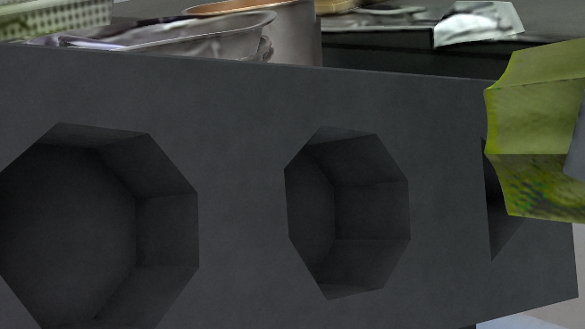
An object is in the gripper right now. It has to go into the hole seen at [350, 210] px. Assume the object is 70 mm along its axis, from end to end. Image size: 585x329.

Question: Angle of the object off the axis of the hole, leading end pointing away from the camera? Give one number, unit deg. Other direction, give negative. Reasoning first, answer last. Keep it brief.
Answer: If it were straight, the object would be seen about 58° from end-on
It's seen about 59° from end-on
Its rear end leans 59 - 58 = 1° away from the camera, so its leading end points towards the camera
Answer: -1
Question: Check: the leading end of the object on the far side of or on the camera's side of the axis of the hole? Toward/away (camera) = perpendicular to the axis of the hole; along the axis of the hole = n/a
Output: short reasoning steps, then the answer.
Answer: Leading end at (525, 134), hole at (350, 210)
Gap along the axis ≈ 36.0 mm
Pushed straight in, it lands at (406, 150)
Its miss has a component of 61.6 px away from the camera
Scale that way ≈ 2.65 px/mm
Offset = 61.6 / 2.65 = 23.2 mm
Answer: far side
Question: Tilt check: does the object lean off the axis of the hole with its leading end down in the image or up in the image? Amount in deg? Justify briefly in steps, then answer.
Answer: Leading end at (525, 134)
10 mm back along its center line: (567, 133)
If it were straight, that would be at (566, 128)
The difference has a component of 4.1 px down in the image
At about 4.54 px/mm, that's 4.1 / 4.54 = 0.9 mm
Its rear end leans asin(0.9 / 10) = 5° that way, so its leading end points up in the image
Answer: up, 5°
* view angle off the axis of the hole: 44°
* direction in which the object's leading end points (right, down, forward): [-0.60, -0.01, 0.80]
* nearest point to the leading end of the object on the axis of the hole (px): (469, 204)
